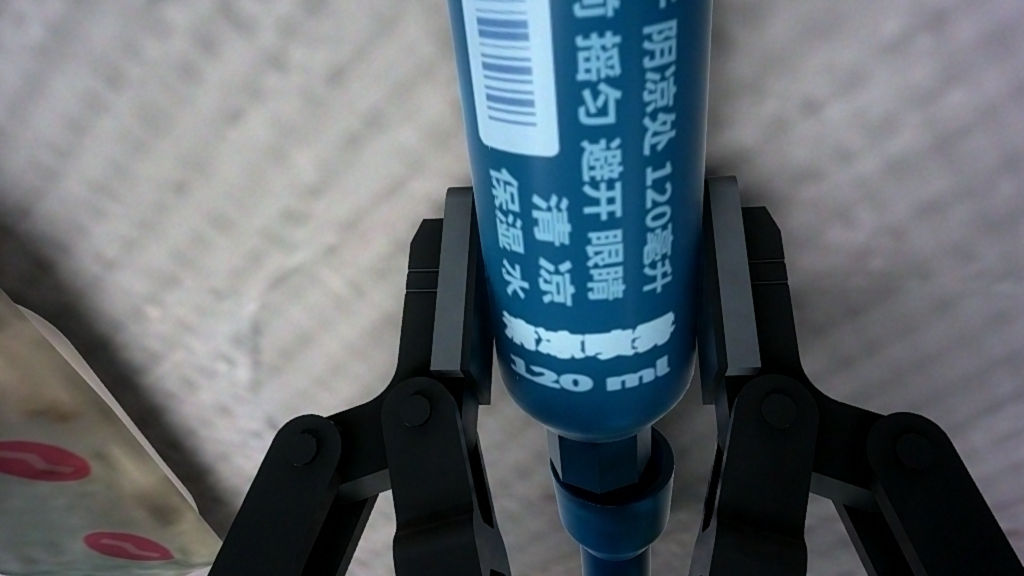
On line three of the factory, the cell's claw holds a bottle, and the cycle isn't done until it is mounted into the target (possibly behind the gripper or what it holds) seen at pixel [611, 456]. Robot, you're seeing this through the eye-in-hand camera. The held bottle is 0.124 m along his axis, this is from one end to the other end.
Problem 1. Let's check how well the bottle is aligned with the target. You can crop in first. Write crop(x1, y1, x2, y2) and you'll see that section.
crop(320, 30, 820, 530)
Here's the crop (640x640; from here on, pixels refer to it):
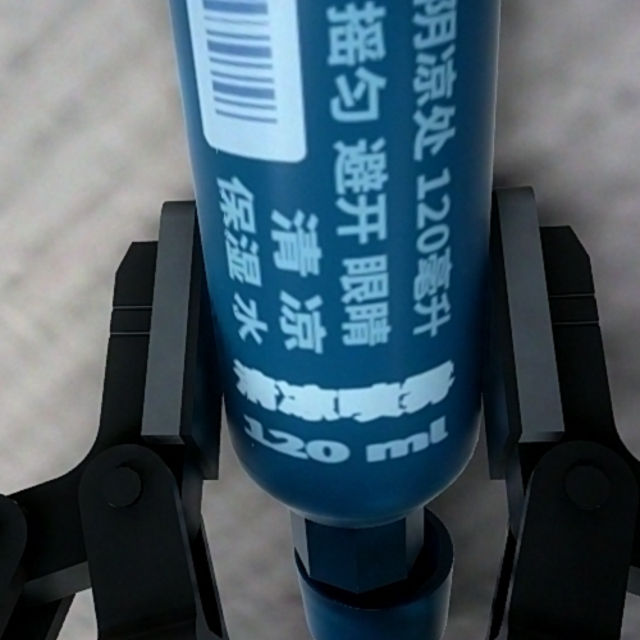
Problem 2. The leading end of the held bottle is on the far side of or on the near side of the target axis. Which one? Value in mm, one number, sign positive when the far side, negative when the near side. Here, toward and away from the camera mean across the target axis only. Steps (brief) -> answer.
Leading end at [357, 543], target at [373, 546]
Gap along the axis ≈ 3.0 mm
Pushed straight in, it lands at [358, 555]
Its miss has a component of 9.3 px to the near side
Scale that way ≈ 4.25 px/mm
Offset = 9.3 / 4.25 = 2.2 mm
Answer: -2.2
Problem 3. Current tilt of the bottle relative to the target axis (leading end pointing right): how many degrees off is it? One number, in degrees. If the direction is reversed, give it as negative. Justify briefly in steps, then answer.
Leading end at [357, 543]
50 mm back along its center line: [346, 297]
If it were straight, that would be at [343, 298]
The difference has a component of 2.6 px right
At about 6.96 px/mm, that's 2.6 / 6.96 = 0.4 mm
Its rear end leans asin(0.4 / 50) = 0° that way
Answer: 0
